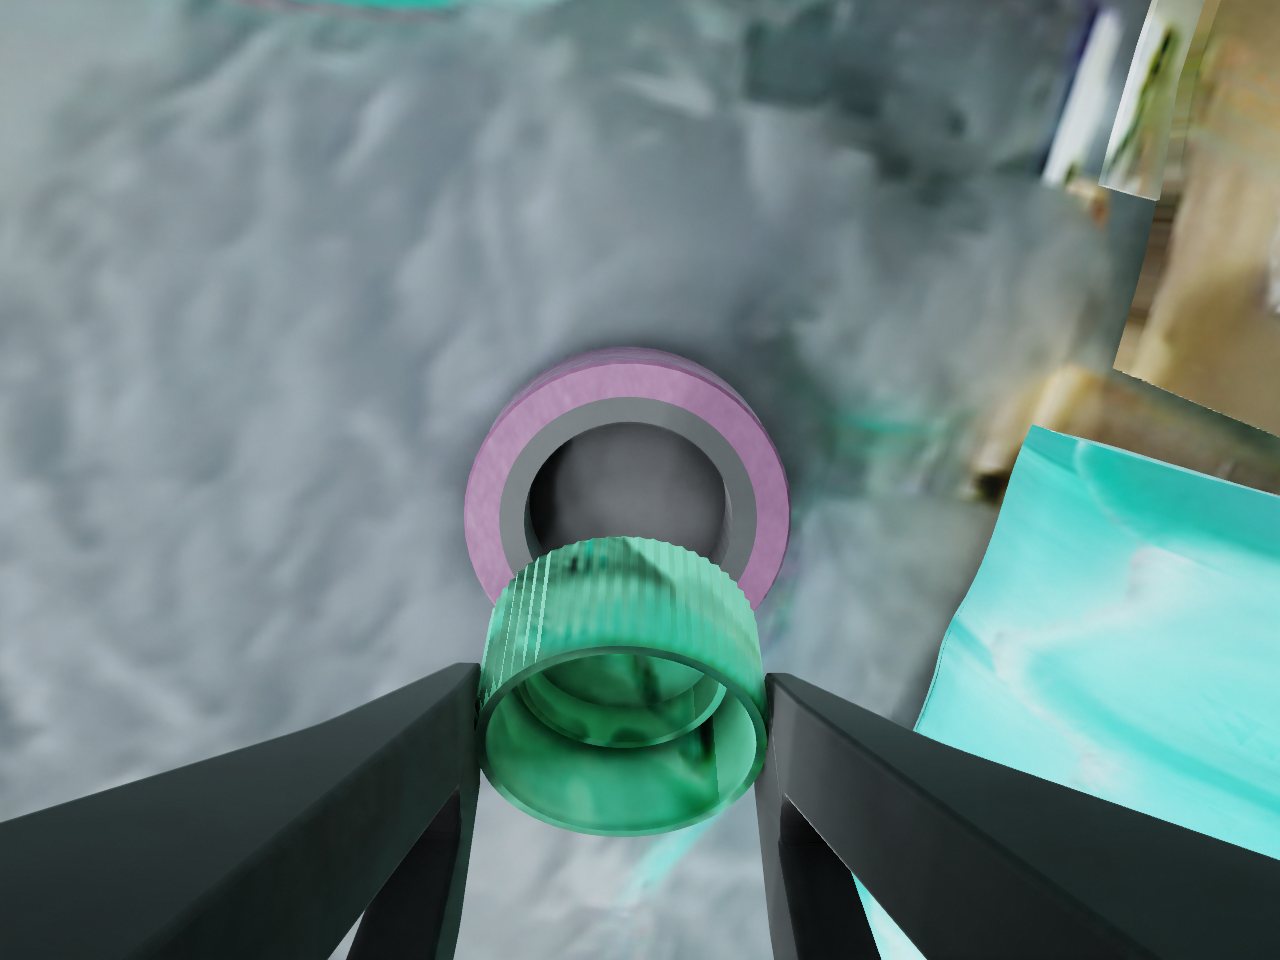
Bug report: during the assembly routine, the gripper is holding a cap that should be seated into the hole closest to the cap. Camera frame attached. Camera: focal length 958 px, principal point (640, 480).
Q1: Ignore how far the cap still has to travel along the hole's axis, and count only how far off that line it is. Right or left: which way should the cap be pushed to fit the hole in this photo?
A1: It should be pushed to the right.
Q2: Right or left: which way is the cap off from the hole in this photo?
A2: It's off to the left.
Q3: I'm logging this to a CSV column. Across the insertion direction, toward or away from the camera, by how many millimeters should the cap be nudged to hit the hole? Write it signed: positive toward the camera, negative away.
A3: -1
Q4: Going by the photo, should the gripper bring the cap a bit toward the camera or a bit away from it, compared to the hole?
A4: A bit away from the camera, 1 mm.
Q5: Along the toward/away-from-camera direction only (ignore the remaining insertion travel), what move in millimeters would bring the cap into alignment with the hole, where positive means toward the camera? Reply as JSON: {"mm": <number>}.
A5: {"mm": -1}
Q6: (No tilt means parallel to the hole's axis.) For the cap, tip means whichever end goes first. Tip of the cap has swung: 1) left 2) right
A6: 2
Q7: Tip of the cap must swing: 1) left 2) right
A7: 1
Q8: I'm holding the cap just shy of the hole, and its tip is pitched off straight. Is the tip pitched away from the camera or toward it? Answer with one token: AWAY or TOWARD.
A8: TOWARD
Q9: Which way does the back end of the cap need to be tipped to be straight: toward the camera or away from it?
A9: The back end needs to be tipped toward the camera.
